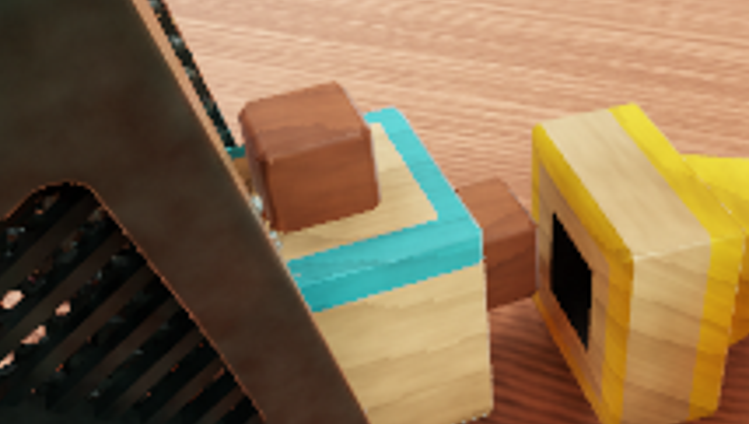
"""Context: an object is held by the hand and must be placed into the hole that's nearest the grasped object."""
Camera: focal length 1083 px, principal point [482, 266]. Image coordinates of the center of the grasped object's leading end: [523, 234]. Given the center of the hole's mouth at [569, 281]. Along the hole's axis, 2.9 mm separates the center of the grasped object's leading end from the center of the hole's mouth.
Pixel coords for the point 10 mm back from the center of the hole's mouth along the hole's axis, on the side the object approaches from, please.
[498, 298]
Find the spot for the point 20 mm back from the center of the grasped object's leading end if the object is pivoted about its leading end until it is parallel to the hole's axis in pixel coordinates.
[381, 265]
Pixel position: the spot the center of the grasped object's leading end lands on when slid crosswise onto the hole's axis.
[549, 286]
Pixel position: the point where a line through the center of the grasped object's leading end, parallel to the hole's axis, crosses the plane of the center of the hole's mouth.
[543, 230]
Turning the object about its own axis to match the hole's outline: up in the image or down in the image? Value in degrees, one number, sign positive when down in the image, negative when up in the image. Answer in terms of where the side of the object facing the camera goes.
1
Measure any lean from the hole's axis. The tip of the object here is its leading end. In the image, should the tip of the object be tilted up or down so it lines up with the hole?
down
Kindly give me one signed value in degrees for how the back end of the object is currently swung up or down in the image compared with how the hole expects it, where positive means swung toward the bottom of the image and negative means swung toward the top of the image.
+4°
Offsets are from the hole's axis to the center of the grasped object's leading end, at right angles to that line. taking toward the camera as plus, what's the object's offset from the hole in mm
-7 mm
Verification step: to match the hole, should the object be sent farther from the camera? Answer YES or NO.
NO
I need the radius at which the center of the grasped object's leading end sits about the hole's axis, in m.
0.010
